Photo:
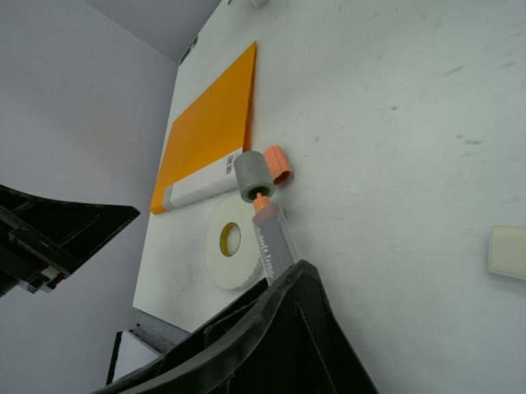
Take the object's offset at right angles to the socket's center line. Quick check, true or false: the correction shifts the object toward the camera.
False
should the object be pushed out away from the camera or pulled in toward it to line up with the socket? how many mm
pushed out away from the camera, 7.1 mm
